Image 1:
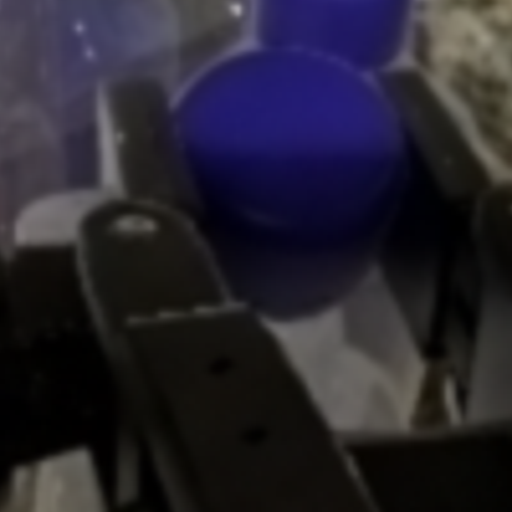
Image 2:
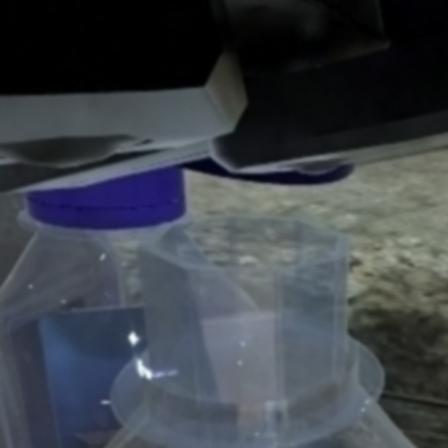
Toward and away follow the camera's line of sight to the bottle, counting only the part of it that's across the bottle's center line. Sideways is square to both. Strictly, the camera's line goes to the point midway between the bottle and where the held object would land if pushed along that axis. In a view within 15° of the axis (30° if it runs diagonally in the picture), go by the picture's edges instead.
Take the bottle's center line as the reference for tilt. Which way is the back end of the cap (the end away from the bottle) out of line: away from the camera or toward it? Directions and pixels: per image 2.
Toward it
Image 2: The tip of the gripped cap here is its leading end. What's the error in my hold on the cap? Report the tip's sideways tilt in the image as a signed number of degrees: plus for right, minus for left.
-8°
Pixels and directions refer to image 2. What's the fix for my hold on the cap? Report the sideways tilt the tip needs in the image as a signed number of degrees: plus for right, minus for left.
8°
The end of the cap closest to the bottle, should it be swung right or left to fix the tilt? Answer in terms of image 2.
It should be swung right.
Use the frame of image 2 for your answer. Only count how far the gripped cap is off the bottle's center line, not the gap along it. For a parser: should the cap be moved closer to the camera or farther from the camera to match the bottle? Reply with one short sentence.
It should be moved closer to the camera.
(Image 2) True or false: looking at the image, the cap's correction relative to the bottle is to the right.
True
